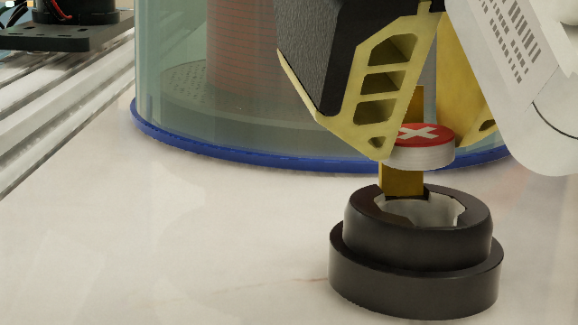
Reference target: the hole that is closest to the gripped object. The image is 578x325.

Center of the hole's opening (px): (421, 205)
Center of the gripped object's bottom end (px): (416, 158)
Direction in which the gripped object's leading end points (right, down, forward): [0.06, 0.95, 0.32]
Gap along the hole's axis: 12.9 mm
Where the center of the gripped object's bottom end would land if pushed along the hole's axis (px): (412, 200)

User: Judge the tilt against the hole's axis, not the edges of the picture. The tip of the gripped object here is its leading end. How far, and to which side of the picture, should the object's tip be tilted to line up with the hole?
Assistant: 5° to the left

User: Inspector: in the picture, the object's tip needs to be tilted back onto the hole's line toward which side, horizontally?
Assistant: Left

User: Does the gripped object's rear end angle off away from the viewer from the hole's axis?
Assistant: No

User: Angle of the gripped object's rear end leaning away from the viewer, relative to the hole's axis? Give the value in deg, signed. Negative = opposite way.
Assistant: -3

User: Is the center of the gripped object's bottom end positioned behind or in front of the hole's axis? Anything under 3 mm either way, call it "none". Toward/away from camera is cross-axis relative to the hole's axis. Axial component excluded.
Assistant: Behind

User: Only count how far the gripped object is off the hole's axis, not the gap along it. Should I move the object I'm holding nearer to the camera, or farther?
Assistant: I should move it nearer.
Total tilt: 6°
